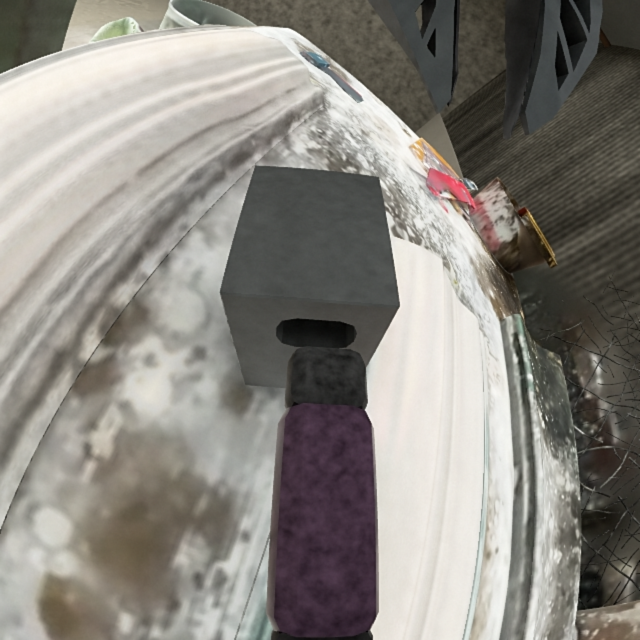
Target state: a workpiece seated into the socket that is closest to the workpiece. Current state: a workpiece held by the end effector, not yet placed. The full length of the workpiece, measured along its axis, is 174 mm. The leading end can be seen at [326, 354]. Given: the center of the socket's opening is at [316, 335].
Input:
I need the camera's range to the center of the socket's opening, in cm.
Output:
9.0 cm

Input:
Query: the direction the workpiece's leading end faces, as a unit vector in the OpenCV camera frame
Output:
[0.02, -0.78, 0.63]

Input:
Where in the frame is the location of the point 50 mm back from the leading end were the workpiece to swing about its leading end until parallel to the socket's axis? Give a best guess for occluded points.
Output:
[321, 574]

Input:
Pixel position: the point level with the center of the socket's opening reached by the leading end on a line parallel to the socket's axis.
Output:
[327, 320]

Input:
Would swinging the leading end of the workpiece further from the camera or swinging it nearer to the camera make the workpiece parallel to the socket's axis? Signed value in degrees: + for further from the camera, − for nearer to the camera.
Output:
-7

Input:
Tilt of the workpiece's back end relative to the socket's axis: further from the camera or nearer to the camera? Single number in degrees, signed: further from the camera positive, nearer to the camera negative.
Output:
-7

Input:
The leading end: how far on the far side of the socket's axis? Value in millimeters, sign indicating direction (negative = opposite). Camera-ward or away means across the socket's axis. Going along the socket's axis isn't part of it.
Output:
-7.7

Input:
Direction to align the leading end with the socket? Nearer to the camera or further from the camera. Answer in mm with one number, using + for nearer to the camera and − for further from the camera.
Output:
-7.7
